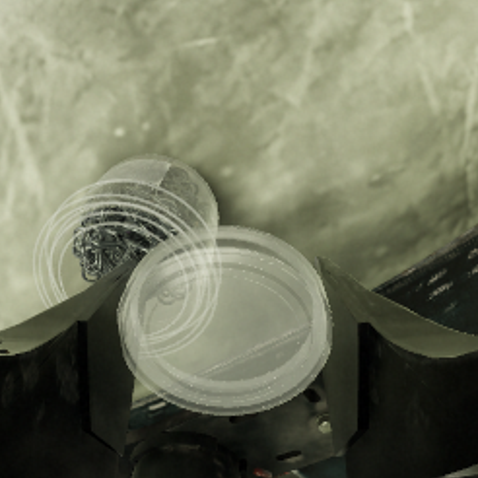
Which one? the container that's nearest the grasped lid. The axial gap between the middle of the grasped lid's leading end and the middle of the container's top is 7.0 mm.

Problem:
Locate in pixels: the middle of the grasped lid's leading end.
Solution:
(225, 317)
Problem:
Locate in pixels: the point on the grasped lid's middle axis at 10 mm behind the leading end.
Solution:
(223, 338)
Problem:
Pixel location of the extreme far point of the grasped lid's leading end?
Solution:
(200, 386)
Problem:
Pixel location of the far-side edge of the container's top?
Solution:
(110, 343)
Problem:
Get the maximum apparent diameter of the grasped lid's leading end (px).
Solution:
202 px
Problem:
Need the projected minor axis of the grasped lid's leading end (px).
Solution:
164 px
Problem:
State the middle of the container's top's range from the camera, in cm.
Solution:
13.9 cm
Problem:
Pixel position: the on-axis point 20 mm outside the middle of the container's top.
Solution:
(102, 324)
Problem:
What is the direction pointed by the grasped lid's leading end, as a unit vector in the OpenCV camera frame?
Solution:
[0.05, -0.39, 0.92]
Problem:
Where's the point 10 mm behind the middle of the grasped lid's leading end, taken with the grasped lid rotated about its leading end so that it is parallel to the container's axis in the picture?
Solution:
(223, 339)
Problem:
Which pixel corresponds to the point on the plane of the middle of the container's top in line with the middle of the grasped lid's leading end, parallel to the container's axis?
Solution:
(226, 303)
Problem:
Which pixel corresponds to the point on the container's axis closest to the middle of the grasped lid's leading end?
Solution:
(114, 298)
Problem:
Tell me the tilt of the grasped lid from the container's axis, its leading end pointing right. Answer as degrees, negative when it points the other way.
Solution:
0
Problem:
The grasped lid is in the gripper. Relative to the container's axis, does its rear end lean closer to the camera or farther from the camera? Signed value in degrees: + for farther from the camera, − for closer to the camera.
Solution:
0
